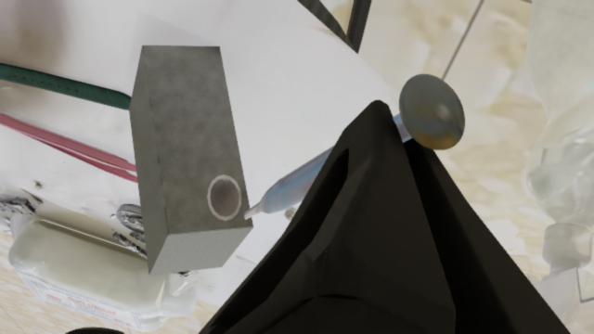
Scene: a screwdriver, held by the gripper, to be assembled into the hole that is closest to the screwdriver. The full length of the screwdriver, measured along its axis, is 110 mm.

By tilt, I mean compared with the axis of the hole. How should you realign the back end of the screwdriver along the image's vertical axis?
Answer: Tilt it up
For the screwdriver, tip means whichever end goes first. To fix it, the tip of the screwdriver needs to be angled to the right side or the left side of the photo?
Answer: It needs to be angled to the right side.
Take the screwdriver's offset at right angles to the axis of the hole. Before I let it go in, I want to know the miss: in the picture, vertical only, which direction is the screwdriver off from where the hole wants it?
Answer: Down
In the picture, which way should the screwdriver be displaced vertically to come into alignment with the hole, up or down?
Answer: Up
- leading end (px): (245, 215)
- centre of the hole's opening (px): (224, 197)
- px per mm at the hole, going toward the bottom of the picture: 2.5
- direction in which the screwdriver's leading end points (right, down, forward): [-0.43, 0.26, 0.86]
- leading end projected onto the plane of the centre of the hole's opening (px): (237, 226)
